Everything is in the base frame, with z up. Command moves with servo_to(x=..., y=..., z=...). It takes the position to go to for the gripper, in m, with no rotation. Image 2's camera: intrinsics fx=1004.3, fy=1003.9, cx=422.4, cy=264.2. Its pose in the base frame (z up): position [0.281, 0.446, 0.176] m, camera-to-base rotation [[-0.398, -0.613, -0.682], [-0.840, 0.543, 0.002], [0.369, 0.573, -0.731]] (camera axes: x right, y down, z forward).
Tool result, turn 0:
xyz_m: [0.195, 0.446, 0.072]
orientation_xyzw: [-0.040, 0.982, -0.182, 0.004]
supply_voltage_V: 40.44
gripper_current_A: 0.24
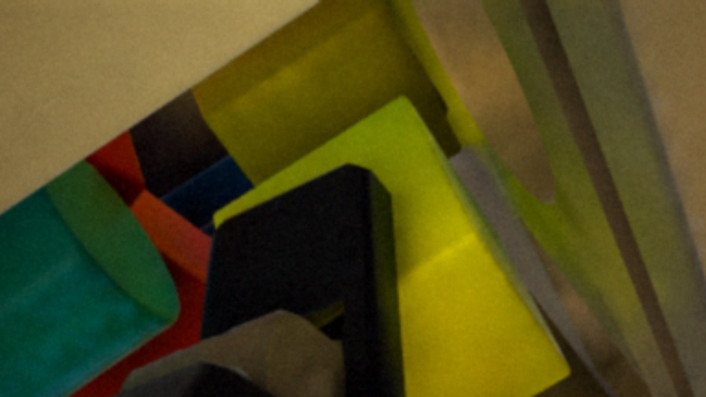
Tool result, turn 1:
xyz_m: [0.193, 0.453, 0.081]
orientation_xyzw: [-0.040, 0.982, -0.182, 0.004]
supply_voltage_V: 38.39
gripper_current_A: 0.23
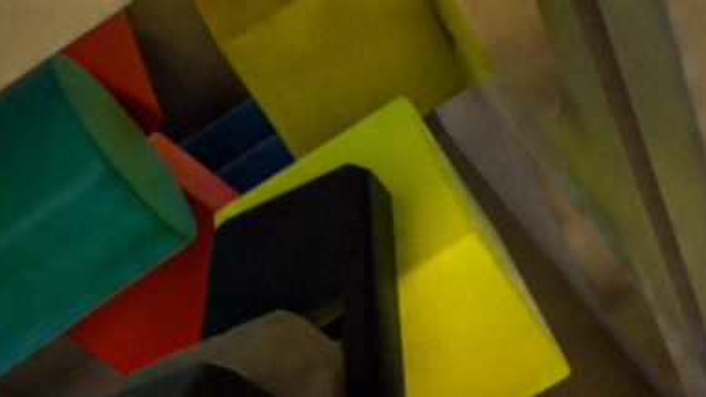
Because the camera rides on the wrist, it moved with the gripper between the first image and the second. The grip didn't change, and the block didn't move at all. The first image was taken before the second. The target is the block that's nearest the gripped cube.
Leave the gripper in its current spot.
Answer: servo_to(x=0.193, y=0.453, z=0.081)
